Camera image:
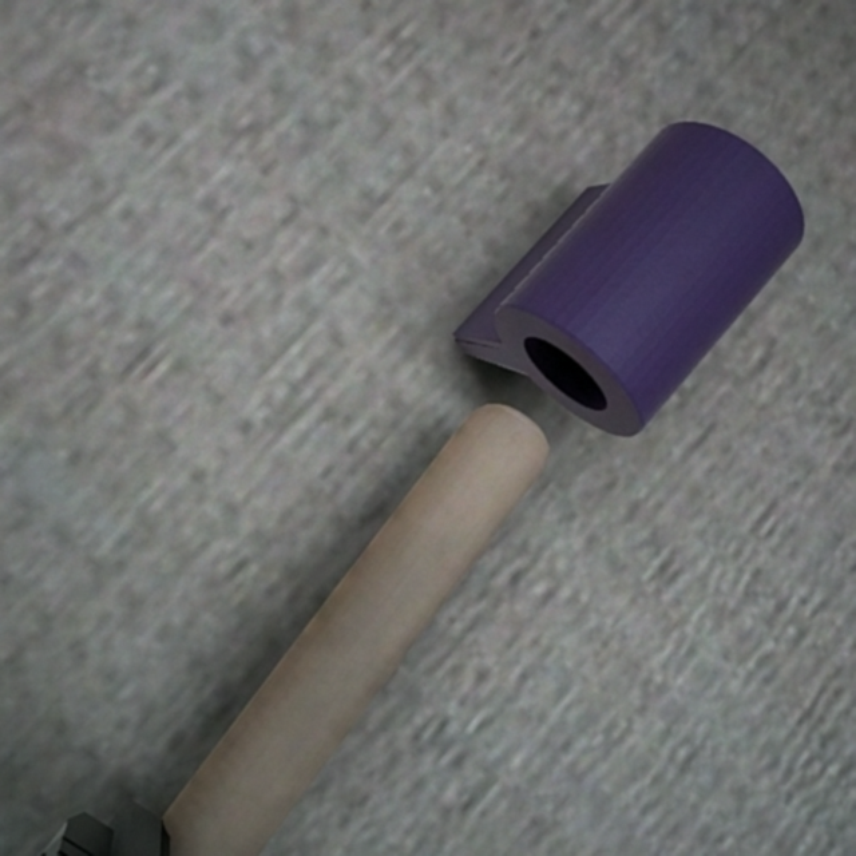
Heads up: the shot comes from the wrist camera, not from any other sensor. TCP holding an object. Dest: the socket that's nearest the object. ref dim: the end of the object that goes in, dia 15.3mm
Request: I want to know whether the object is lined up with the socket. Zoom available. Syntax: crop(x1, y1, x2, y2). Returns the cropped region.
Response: crop(220, 200, 690, 670)
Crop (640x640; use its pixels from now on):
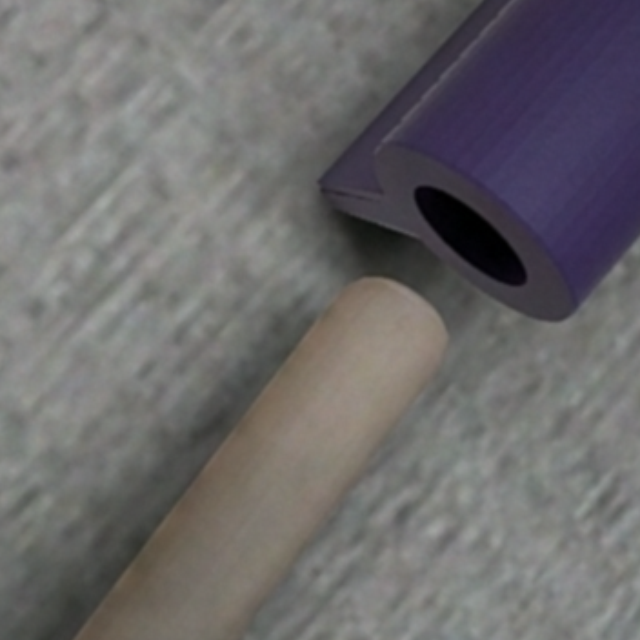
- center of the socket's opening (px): (469, 236)
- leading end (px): (412, 300)
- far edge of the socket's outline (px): (455, 252)
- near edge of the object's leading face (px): (420, 290)
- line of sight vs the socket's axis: 72 degrees
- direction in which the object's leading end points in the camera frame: [0.59, -0.79, 0.17]
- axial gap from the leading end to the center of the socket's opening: 7.7 mm
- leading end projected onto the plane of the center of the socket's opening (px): (453, 253)
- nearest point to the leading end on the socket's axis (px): (425, 286)
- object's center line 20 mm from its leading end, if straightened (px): (302, 424)
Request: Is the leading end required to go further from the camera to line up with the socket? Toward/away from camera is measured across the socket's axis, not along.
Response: no
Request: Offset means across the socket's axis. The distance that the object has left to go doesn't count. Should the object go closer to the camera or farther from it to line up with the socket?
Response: Closer
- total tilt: 5 degrees
